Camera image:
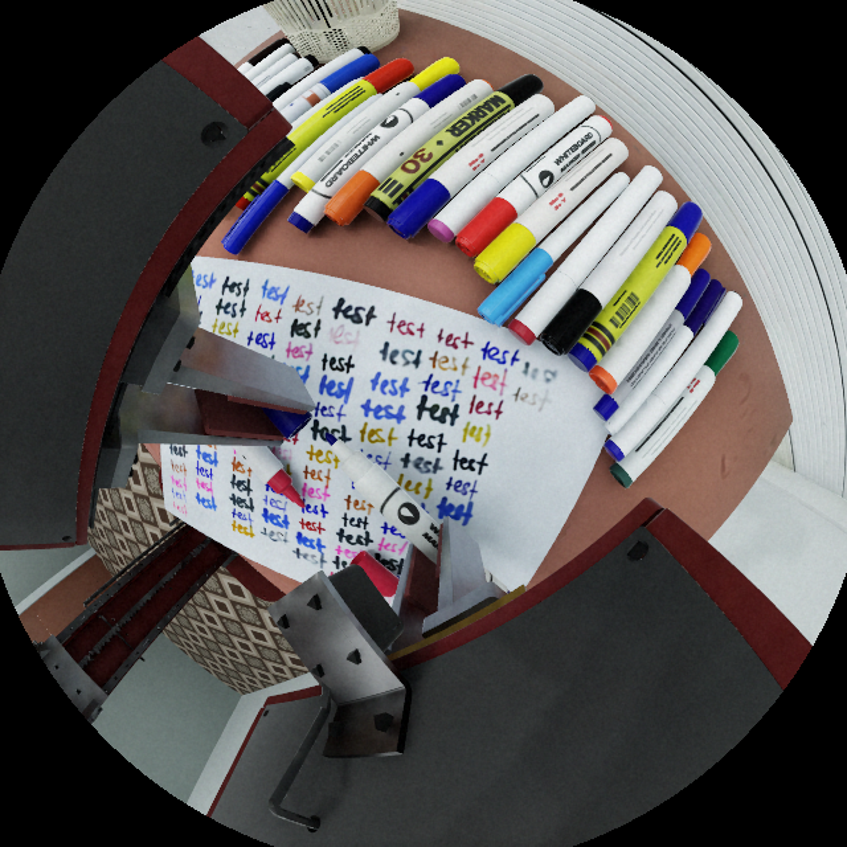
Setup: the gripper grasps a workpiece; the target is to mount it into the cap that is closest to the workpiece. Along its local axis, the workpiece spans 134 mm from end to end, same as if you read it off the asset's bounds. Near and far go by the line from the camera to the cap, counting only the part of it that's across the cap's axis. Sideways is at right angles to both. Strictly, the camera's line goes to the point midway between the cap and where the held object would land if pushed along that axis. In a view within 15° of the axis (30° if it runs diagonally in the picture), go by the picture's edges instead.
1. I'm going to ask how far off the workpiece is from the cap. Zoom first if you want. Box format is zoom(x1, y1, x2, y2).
zoom(250, 330, 390, 470)
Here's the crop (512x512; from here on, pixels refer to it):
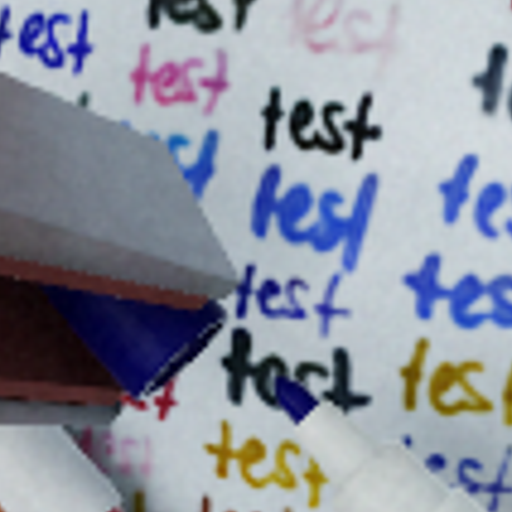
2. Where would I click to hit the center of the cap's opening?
[183, 359]
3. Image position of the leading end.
[274, 376]
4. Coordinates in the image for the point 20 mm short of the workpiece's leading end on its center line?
[379, 488]
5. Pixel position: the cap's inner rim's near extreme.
[178, 355]
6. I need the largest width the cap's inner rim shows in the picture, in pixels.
107 px
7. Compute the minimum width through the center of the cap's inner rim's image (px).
13 px
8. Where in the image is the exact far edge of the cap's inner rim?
[188, 363]
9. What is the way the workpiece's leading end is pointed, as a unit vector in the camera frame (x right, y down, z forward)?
[-0.68, -0.73, -0.08]
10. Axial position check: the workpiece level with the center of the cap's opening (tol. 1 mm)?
No
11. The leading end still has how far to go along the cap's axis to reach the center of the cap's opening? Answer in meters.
0.009 m
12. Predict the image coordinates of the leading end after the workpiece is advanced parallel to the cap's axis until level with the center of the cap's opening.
[228, 325]
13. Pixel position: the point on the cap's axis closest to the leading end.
[232, 413]
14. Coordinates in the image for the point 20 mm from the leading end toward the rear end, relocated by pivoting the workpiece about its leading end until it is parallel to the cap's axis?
[379, 488]
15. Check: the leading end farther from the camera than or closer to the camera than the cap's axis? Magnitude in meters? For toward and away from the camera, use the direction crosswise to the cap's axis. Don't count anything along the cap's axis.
Hard to tell from this view: somewhere between 0.012 m closer and 0.010 m farther. I'd look again from closer, or from another side.
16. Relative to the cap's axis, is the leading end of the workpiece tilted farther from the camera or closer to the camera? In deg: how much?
Farther, 4°
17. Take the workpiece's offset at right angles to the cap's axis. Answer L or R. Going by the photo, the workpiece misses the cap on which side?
R
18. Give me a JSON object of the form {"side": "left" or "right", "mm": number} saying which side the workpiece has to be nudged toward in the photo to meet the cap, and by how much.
{"side": "left", "mm": 7}
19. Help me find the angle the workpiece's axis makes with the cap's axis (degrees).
4°
